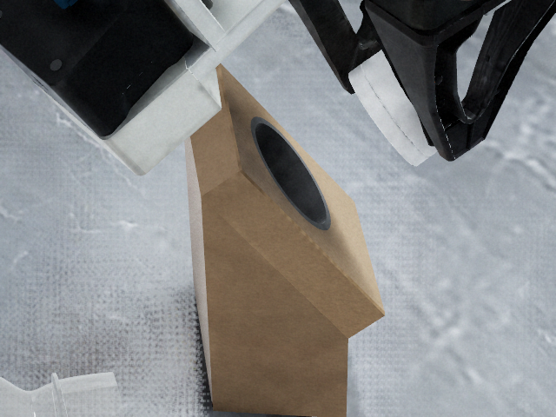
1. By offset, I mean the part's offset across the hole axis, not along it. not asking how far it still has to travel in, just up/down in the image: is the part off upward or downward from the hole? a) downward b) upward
a
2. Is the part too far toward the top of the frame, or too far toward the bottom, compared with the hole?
Too far toward the bottom
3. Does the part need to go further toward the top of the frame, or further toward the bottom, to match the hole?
Further toward the top
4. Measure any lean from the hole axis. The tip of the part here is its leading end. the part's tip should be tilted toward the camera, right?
no
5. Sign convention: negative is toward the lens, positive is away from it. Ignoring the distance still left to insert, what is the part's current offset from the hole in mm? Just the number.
-20.2
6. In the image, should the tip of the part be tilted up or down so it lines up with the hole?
up
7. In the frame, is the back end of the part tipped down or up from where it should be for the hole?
up
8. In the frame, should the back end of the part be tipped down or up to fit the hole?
down
